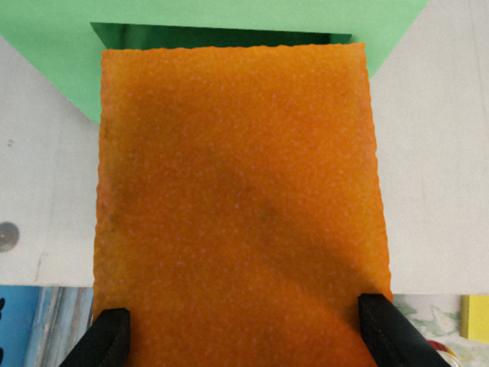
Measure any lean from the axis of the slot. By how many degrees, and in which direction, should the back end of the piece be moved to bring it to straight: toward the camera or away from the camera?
5°, toward the camera
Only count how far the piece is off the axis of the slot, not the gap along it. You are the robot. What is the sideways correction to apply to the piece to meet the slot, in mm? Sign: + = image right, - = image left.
-3.5 mm
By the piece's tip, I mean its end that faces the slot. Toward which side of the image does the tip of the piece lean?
Left
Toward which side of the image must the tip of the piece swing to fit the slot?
Right
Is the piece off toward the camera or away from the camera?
toward the camera
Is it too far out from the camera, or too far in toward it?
Too far in toward the camera, 2.1 mm.
